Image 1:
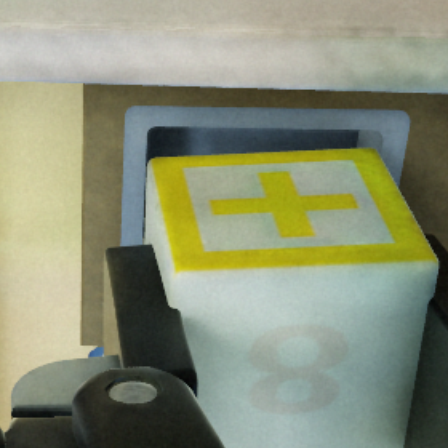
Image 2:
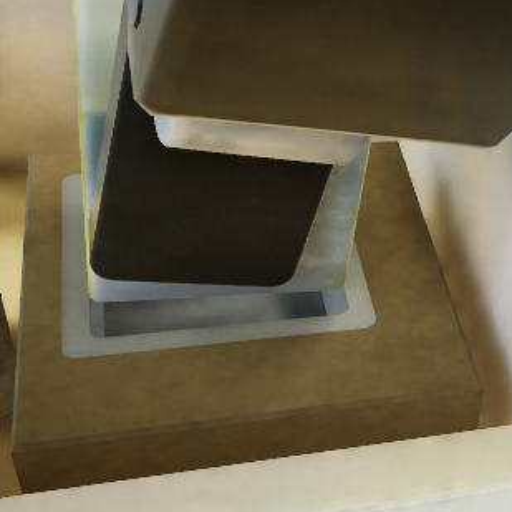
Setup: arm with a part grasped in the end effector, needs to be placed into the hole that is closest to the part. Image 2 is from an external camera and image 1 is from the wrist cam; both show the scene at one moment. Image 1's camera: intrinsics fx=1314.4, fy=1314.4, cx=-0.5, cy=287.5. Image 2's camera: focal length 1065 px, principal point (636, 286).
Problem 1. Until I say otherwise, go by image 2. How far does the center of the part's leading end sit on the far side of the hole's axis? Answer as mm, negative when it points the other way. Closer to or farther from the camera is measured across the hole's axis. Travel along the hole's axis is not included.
0.4
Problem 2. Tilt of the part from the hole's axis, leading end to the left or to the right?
Left
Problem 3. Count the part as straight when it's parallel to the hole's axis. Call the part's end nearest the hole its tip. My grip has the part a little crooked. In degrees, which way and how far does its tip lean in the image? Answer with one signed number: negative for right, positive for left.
4°
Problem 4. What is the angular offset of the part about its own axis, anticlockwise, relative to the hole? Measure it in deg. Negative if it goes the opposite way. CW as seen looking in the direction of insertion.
1
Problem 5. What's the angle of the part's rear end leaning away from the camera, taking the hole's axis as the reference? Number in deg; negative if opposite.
-7
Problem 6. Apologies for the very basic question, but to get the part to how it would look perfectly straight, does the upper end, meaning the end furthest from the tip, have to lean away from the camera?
Yes
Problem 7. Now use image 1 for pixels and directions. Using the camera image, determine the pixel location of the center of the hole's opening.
(254, 226)
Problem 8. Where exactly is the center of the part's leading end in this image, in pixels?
(253, 248)
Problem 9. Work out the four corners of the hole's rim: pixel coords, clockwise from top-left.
(147, 124), (385, 130), (353, 319), (139, 310)
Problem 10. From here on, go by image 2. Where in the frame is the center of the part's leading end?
(211, 215)
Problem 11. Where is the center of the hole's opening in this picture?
(214, 248)
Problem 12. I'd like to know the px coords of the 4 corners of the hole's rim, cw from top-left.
(87, 186), (316, 175), (350, 313), (87, 339)
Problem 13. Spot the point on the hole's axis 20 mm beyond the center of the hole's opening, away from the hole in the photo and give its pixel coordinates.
(205, 122)
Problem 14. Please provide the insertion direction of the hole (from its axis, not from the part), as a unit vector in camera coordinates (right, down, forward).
[-0.19, 0.74, 0.64]
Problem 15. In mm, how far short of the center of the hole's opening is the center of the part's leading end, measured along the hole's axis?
5.3 mm
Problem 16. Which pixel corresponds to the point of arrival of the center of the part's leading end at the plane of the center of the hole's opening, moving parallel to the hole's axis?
(214, 246)
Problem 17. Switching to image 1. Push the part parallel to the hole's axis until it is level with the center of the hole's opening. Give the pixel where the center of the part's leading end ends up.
(251, 226)
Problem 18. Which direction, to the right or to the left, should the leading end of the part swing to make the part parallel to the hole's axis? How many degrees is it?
Right, 7°
